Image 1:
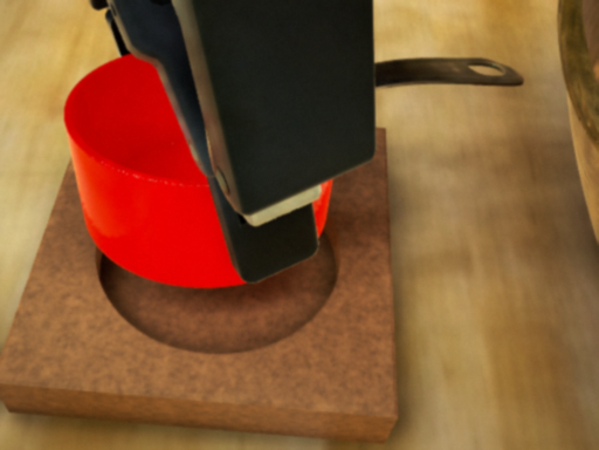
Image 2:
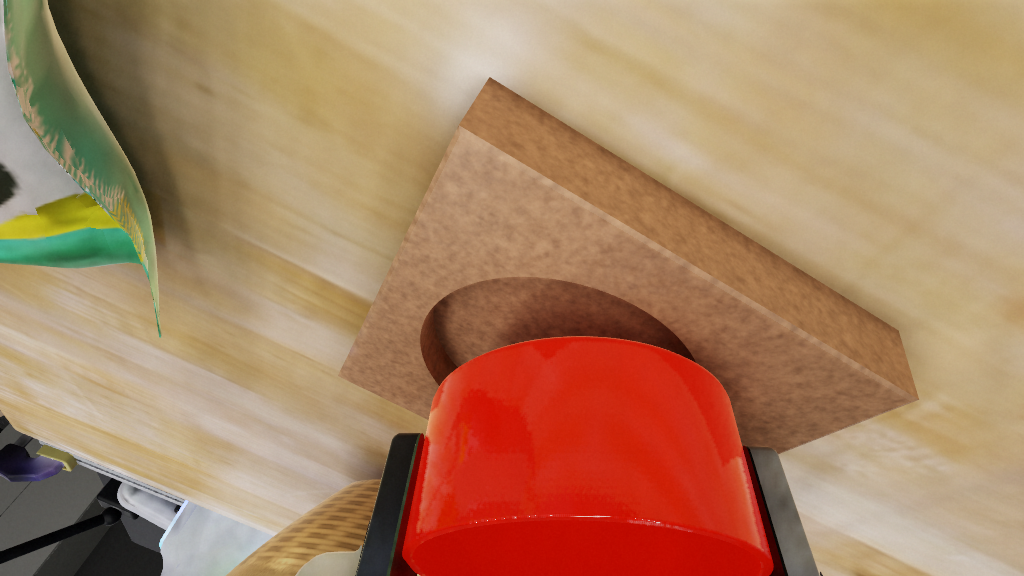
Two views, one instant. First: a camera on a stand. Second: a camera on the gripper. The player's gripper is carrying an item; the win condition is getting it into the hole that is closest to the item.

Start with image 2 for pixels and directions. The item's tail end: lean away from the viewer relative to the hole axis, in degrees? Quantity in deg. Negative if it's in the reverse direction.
3.3
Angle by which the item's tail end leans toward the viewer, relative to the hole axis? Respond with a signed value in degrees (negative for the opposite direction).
-3.3
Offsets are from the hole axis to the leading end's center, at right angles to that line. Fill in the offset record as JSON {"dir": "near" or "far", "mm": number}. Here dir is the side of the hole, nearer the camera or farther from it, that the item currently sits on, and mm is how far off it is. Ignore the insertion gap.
{"dir": "near", "mm": 1.6}
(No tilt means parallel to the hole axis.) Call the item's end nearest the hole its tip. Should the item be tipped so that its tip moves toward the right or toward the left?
Its tip should move toward the right.
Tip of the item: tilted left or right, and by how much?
Left by 11.8°
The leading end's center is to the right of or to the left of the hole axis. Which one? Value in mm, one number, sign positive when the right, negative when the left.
7.7
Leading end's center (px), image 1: (208, 207)
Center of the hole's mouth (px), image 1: (220, 244)
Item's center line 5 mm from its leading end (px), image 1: (208, 194)
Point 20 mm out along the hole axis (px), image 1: (221, 202)
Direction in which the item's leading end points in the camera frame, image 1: [-0.08, 0.76, 0.64]
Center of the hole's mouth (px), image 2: (553, 379)
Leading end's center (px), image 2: (576, 414)
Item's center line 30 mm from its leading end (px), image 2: (580, 546)
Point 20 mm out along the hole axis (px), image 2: (536, 448)
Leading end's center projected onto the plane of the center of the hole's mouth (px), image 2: (583, 383)
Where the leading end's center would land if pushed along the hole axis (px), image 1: (208, 226)
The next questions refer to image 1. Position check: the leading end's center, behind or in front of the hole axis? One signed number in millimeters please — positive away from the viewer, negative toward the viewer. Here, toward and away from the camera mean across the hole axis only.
6.9
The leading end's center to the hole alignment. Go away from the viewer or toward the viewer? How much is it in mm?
Toward, 6.9 mm
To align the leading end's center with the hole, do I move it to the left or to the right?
Right
